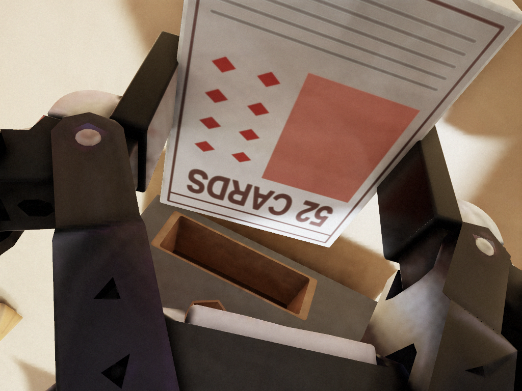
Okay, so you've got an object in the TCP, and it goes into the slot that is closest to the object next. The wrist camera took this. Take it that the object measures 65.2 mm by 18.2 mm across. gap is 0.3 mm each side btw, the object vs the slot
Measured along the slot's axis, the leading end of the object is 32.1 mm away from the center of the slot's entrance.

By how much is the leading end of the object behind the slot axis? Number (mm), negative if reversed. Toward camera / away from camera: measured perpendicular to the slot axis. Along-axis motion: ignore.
5.4

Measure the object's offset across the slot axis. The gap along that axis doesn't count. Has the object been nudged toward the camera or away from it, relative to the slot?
Away from it

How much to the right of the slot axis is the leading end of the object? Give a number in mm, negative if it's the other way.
-4.2

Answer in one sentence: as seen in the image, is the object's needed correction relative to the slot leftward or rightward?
Its needed correction is rightward.

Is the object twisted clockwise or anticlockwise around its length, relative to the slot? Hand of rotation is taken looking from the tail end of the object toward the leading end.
anticlockwise

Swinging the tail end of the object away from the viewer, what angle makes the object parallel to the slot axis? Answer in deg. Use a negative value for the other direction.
0

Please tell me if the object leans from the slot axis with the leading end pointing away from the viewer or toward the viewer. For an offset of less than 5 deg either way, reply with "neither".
neither

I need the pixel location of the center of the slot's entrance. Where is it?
(237, 262)

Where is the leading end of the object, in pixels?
(250, 207)

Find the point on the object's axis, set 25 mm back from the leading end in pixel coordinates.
(270, 164)

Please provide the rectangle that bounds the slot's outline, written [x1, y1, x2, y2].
[158, 215, 310, 315]

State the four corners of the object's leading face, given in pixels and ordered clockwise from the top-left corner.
(172, 167), (329, 211), (329, 248), (158, 203)

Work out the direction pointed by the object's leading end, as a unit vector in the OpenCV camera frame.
[-0.28, 0.60, 0.75]

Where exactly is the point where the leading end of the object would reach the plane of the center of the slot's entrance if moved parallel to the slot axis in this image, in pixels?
(232, 249)
